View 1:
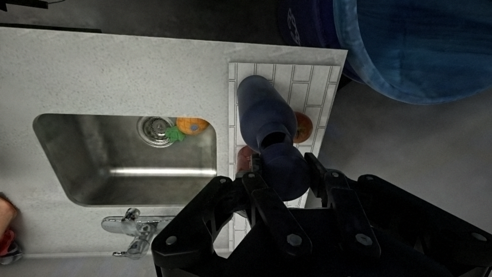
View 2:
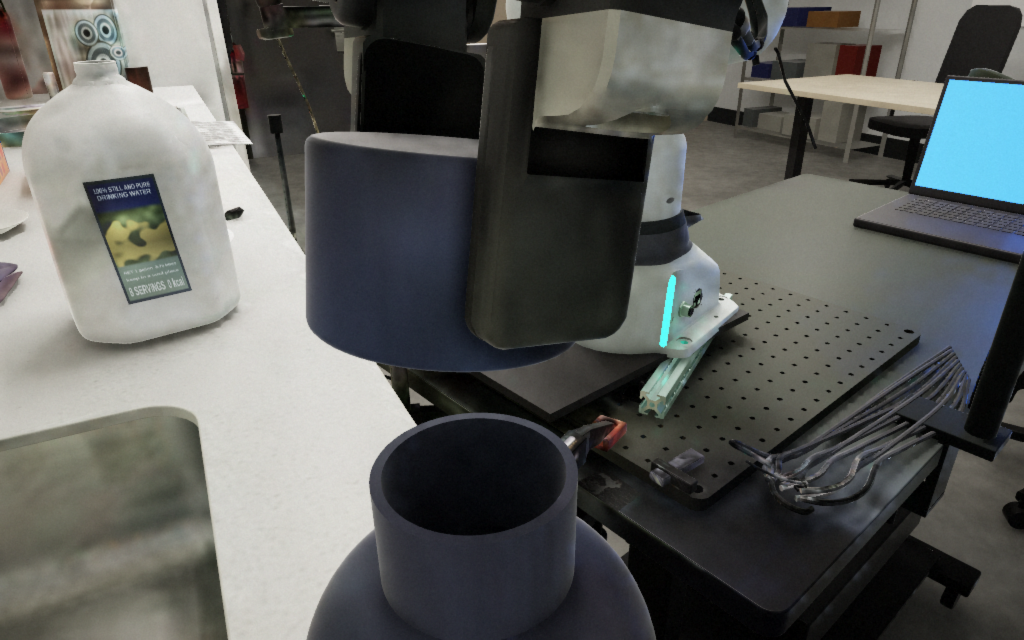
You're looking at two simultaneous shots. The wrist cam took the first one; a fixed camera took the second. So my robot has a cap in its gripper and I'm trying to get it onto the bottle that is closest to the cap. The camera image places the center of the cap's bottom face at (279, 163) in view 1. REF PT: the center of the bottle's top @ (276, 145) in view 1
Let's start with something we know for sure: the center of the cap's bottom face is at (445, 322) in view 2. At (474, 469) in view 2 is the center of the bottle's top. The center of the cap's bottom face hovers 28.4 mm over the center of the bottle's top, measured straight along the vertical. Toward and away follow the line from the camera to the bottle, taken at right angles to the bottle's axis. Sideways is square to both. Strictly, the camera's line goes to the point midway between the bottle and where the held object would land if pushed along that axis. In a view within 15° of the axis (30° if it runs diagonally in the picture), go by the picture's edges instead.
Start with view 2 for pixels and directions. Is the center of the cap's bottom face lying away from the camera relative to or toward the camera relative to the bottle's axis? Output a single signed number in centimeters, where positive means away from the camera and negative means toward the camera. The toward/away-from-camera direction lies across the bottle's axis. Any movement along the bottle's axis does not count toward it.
0.08
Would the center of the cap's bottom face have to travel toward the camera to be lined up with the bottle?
yes
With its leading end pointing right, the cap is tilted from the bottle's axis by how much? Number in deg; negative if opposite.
-6
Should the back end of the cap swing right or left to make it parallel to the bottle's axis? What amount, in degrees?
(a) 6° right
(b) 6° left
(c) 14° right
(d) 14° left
b
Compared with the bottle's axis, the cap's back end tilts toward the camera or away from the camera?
away
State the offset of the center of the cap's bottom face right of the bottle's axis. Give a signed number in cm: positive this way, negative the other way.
-0.35
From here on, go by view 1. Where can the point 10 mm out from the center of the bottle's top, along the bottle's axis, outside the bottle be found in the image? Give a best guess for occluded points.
(278, 150)
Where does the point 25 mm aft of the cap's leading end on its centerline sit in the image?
(285, 178)
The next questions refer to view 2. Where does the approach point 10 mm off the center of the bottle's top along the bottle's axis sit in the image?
(472, 421)
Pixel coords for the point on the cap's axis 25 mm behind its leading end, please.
(455, 161)
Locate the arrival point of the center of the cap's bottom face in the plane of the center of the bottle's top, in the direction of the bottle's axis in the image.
(454, 468)
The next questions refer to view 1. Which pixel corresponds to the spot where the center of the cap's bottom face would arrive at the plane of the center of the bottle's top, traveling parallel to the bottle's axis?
(273, 148)
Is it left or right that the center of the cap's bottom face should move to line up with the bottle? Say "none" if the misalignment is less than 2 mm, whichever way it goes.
right
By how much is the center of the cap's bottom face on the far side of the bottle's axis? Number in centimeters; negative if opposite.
0.18
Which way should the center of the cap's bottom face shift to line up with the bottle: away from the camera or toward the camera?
toward
